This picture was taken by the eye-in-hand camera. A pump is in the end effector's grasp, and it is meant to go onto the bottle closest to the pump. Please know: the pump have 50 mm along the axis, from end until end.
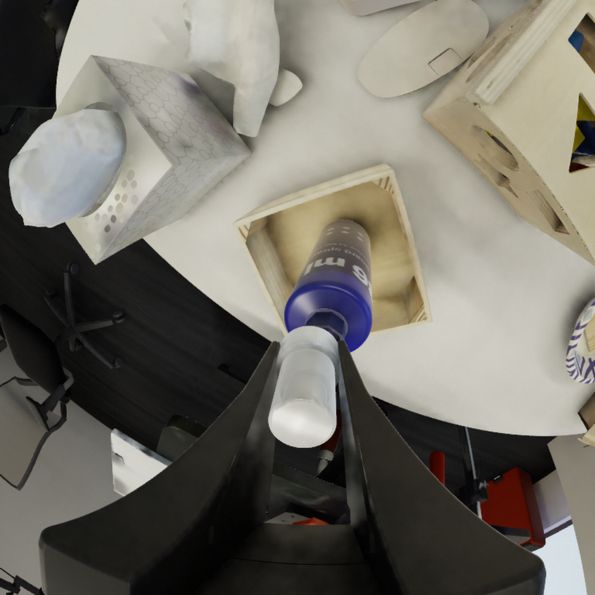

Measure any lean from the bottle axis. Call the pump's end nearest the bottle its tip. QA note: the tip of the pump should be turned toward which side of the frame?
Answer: Right
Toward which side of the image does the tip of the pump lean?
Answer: Left
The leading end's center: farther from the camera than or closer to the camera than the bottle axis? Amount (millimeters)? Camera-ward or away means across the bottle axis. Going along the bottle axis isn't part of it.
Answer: closer, 4.9 mm
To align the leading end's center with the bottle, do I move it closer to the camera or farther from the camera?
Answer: farther
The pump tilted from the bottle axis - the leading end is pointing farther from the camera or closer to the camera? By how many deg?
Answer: farther, 12.6 degrees
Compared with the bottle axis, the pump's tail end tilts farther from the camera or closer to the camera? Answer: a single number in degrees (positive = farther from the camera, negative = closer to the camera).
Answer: -12.6
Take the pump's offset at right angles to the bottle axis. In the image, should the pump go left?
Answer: No
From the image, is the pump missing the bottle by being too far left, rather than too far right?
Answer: Yes
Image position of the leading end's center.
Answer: [309, 353]
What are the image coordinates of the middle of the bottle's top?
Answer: [322, 342]
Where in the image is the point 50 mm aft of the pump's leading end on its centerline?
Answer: [301, 425]
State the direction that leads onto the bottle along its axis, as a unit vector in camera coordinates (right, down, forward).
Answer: [0.20, -0.47, 0.86]
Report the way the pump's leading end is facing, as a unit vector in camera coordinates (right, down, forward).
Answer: [0.08, -0.29, 0.95]
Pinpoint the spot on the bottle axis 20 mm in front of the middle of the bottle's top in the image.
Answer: [316, 368]
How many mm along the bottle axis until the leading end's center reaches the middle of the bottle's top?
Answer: 17.1 mm
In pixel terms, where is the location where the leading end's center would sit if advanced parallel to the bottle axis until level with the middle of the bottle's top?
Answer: [315, 332]
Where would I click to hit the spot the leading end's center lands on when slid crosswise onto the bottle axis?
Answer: [317, 364]
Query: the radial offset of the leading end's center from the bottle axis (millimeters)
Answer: 6.9 mm
